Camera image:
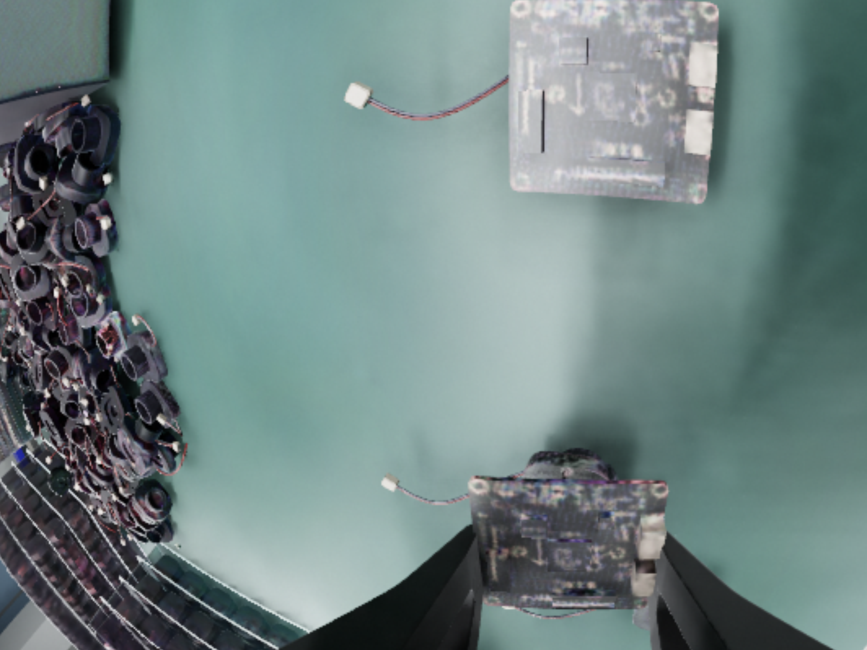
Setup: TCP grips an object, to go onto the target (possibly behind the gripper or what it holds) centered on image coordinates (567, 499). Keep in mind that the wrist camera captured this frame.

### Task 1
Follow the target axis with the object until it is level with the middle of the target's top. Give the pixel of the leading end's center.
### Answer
(590, 464)
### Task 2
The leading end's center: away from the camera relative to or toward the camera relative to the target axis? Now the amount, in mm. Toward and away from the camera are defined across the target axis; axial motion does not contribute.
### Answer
14.9 mm toward
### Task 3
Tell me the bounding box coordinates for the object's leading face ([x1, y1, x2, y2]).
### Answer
[468, 473, 667, 602]
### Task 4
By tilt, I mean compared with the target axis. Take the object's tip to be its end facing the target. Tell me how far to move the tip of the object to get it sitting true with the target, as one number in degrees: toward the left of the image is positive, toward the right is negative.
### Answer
-11°
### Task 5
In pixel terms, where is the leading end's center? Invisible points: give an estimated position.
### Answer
(566, 548)
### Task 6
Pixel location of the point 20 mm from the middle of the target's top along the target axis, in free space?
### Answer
(549, 554)
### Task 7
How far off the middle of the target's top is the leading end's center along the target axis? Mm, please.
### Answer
28.2 mm
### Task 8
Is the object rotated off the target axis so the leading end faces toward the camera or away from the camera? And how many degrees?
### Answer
8 deg away
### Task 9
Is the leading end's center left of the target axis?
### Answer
No
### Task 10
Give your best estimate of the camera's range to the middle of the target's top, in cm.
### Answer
13.7 cm
